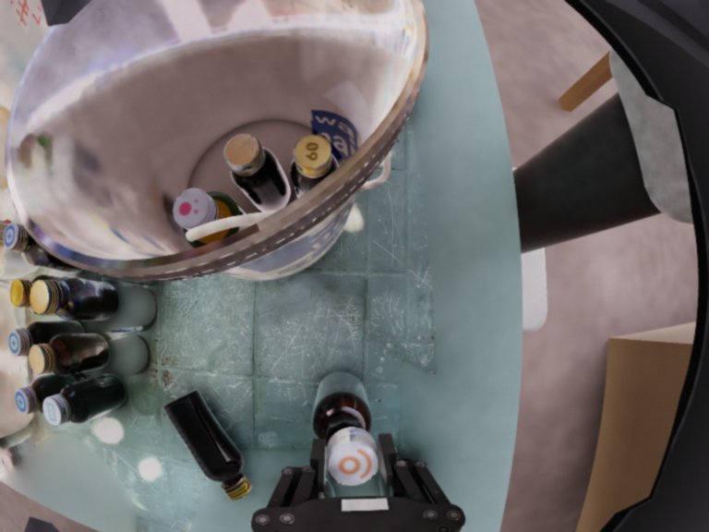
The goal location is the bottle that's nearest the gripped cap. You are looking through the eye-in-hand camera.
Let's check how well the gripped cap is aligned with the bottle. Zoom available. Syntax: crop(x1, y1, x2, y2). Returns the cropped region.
crop(300, 390, 400, 490)
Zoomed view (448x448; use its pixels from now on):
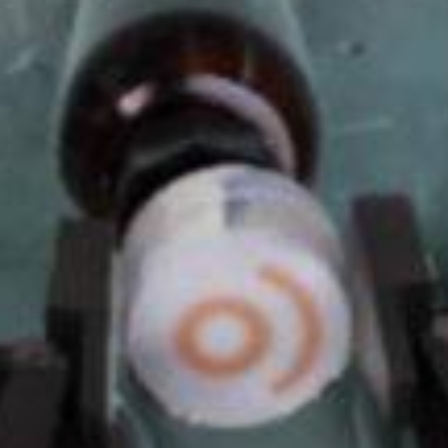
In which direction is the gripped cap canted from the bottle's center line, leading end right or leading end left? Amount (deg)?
0 deg
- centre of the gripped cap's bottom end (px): (229, 268)
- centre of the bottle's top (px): (204, 224)
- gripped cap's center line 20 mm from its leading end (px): (237, 332)
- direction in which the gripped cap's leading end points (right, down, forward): [-0.06, 0.11, 0.99]
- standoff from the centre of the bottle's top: 13 mm
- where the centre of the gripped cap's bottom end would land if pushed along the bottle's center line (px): (224, 233)
